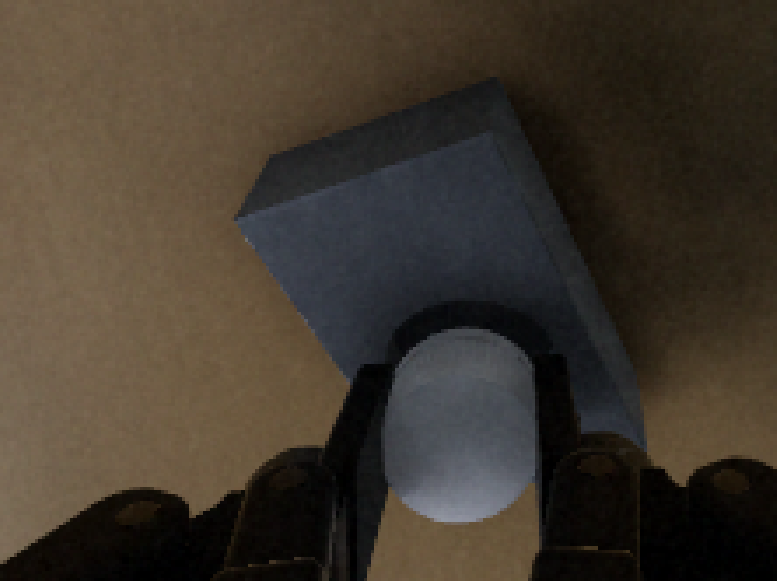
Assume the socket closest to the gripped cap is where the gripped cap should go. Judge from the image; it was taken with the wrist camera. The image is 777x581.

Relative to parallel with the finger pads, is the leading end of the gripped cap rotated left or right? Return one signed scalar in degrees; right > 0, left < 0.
0

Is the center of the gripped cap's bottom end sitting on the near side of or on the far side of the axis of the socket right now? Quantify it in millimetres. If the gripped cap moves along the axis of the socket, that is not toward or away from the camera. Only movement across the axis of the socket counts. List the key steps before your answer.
Leading end at (465, 399), socket at (471, 365)
Gap along the axis ≈ 5.7 mm
Pushed straight in, it lands at (467, 377)
Its miss has a component of 11.8 px to the far side
Scale that way ≈ 3.41 px/mm
Offset = 11.8 / 3.41 = 3.5 mm
Answer: 3.5 mm to the far side

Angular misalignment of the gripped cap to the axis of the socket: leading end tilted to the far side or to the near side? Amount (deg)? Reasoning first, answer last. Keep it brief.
If it were straight, the gripped cap would be seen about 50° from end-on
It's seen about 30° from end-on
Its back end leans 50 - 30 = 20° to the near side, so its leading end points to the far side
Answer: 20 degrees to the far side

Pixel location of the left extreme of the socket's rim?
(384, 359)

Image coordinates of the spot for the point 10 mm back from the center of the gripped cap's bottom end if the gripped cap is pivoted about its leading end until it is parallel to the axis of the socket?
(461, 442)
